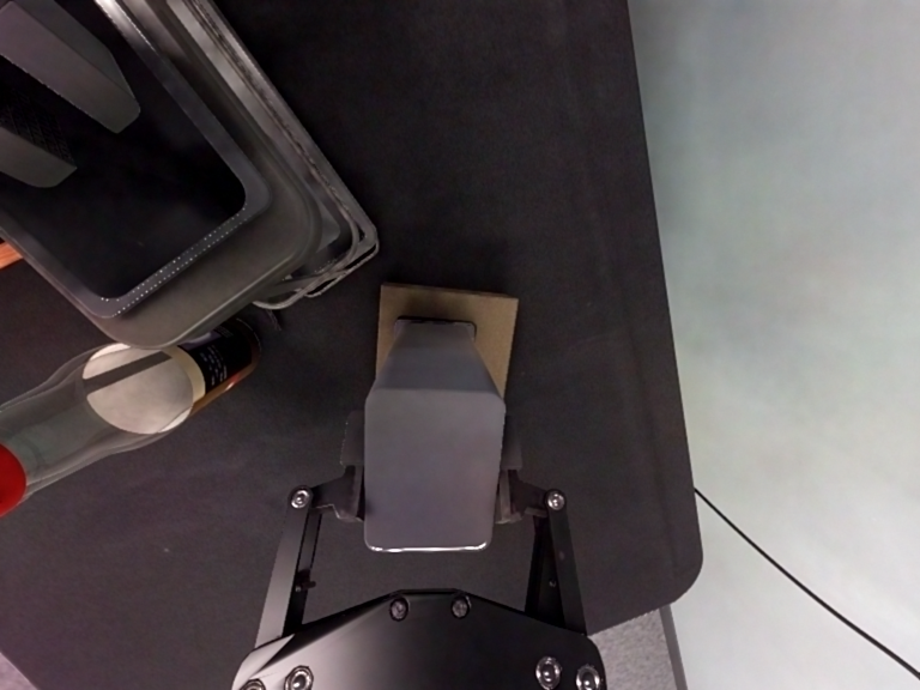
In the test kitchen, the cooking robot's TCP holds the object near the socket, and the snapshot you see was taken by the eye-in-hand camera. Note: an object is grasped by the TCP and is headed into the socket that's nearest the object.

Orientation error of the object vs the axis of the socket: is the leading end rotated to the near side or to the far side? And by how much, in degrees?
far side, 2.1°

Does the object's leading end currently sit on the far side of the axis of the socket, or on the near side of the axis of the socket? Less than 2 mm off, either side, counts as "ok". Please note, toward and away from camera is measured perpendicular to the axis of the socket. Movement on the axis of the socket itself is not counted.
ok

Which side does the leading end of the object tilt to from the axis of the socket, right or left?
right

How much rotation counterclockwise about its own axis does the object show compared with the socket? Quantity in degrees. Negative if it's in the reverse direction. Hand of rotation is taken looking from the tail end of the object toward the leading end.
2.5

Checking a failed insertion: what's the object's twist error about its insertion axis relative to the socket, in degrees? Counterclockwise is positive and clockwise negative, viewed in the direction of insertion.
2.5°

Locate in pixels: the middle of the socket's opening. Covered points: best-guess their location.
[433, 366]

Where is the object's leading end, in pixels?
[432, 368]

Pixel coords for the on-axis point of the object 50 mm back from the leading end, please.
[432, 396]

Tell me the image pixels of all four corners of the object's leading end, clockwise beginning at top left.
[394, 318], [474, 323], [467, 414], [392, 412]

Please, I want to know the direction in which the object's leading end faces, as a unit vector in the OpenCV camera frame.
[-0.08, -0.22, 0.97]

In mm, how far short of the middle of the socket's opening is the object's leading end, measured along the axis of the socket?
Hard to tell at this size: about 0 to 18 mm. A closer look would help.

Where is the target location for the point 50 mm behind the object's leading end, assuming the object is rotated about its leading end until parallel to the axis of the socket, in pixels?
[438, 398]

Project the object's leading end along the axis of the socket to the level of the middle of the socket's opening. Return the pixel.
[432, 366]

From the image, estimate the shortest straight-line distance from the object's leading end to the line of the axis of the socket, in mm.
0.7 mm
